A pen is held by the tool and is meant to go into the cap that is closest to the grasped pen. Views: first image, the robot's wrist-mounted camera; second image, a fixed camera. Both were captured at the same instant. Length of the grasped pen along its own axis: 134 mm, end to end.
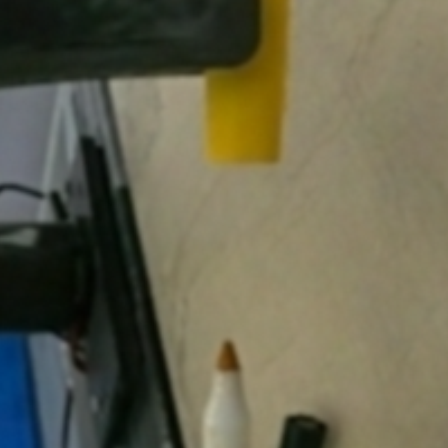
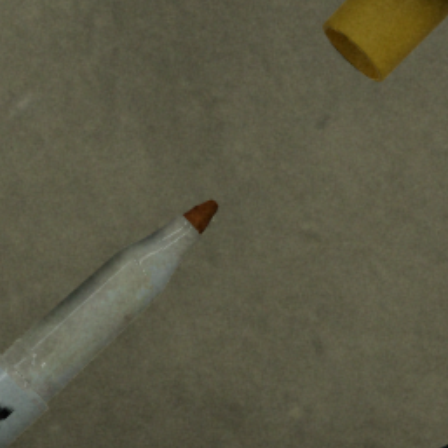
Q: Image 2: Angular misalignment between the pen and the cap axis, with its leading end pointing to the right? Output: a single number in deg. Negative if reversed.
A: 4
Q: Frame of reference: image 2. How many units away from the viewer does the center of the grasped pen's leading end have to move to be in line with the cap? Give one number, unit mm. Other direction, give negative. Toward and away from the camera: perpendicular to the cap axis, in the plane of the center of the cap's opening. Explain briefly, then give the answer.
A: Image 2: leading end at (216, 202), cap at (352, 53)
Image 1: leading end at (228, 340), cap at (243, 160)
Let g be the gap along the axis, d the offset away from image 2's camera, and s the offset to the right in image 2
s ≈ 0.6 mm
In image 2 it looks 25.9 mm out along the axis: 0.98 g + 0.21 d = 25.9
In image 1 it looks -1.7 mm across the axis (right is positive): 0.79 d + 0.61 s = -1.7
Solving: g = 27.0 mm, d = -2.6 mm
Answer: 2.6
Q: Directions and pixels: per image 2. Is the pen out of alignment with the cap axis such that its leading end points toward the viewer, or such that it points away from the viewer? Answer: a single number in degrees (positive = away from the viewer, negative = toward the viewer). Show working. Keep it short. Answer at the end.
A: Leading end at (216, 202)
30 mm back along its center line: (44, 360)
If it were straight, that would be at (55, 369)
The difference has a component of 1.6 px away from the viewer
At about 0.93 px/mm, that's 1.6 / 0.93 = 1.7 mm
Its back end leans asin(1.7 / 30) = 3° that way, so its leading end points toward the viewer
Answer: -3
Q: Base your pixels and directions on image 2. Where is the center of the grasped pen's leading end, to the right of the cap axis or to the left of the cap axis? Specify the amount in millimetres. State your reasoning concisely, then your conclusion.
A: Leading end at (216, 202), cap at (352, 53)
Gap along the axis ≈ 27.1 mm
Pushed straight in, it lands at (358, 53)
Its miss has a component of 4.7 px to the right
Scale that way ≈ 7.67 px/mm
Offset = 4.7 / 7.67 = 0.6 mm
Answer: right, 0.6 mm
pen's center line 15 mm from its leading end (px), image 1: (228, 425)
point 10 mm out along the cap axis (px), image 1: (241, 227)
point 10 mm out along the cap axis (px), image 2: (300, 107)
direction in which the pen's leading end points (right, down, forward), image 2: [0.73, -0.67, 0.16]
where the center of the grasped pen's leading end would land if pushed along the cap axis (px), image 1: (230, 161)
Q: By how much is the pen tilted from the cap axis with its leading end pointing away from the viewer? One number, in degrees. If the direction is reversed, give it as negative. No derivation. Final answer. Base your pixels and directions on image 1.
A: -5
